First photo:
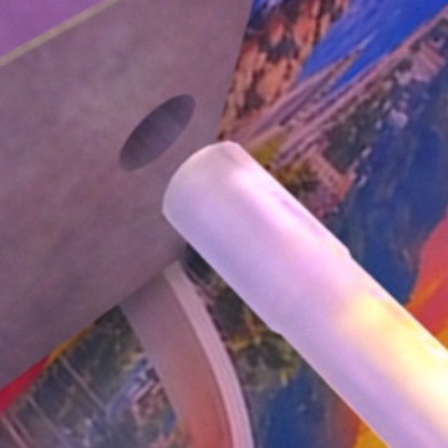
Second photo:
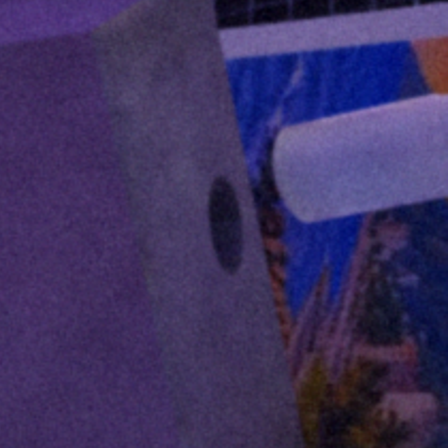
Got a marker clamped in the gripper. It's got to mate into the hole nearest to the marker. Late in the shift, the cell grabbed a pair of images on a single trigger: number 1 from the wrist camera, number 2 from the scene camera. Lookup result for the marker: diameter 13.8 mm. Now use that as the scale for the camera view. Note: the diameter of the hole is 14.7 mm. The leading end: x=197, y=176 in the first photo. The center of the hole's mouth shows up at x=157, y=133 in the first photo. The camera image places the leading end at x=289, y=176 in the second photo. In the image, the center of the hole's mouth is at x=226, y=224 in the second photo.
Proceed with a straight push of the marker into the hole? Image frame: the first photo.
Not yet. Swing the marker's tail end 8° away from the viewer, pivoting on its leading end. Shift the marker 9.0 mm away from the viewer. Then push it straight in.
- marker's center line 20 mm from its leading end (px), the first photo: x=296, y=275
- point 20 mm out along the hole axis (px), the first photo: x=251, y=227
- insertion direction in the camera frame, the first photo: [-0.68, -0.62, 0.39]
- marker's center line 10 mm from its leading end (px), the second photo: x=356, y=161
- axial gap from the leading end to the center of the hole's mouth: 12.2 mm
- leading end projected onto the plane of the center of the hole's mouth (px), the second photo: x=206, y=184
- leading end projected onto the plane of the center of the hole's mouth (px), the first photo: x=138, y=117
